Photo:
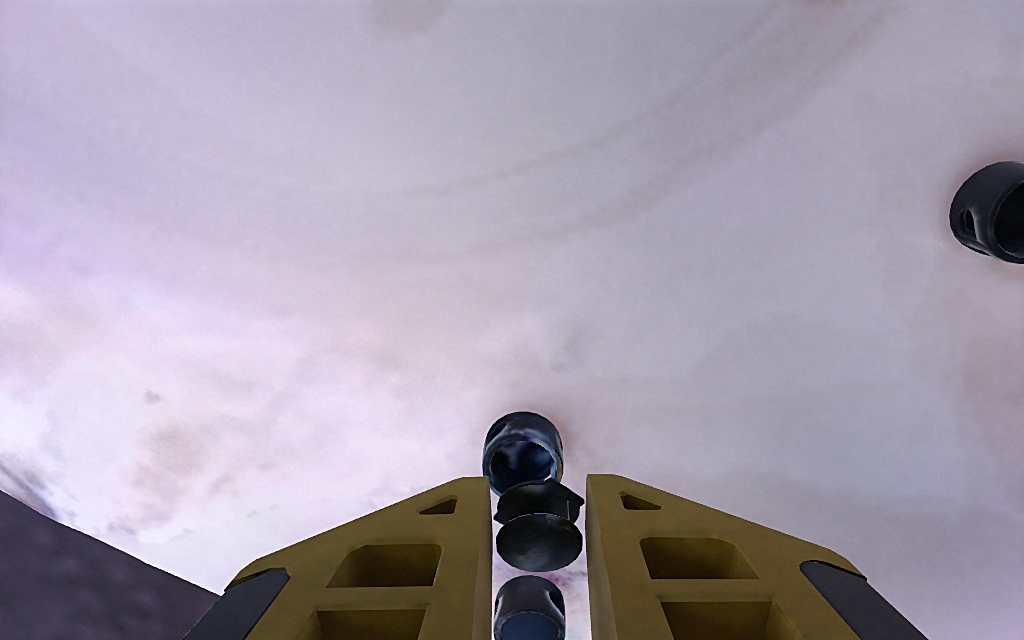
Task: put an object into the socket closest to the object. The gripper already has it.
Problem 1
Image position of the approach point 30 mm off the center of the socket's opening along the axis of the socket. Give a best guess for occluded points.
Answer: [519, 585]
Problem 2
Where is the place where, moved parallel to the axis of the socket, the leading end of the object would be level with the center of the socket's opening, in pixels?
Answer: [537, 434]
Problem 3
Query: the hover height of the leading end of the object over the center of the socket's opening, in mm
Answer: 21.9
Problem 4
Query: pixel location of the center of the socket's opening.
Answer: [522, 471]
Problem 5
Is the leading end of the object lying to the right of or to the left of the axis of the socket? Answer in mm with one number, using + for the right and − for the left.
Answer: 2.8
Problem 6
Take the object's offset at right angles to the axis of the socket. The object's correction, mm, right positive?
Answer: -2.8 mm
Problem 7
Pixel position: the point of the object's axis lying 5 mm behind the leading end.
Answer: [539, 533]
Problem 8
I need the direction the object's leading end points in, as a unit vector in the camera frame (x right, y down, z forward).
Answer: [0.01, -0.59, 0.81]
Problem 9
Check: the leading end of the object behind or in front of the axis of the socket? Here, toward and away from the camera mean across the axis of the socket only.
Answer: in front
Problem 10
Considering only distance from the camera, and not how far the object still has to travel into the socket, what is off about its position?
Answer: It is too close to the camera
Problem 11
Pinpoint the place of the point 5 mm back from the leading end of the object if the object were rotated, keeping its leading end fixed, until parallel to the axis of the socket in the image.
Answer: [538, 527]
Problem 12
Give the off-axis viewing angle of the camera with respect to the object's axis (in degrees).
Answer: 53
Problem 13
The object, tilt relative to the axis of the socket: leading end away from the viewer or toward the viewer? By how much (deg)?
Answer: 15 deg toward
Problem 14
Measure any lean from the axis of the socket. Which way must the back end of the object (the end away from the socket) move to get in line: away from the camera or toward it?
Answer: Toward it
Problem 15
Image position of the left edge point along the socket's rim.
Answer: [488, 470]
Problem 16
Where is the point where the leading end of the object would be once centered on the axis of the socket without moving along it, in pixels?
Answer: [520, 548]
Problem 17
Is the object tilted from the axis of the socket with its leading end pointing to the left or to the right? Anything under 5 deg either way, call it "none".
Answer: none
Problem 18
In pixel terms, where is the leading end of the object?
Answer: [538, 506]
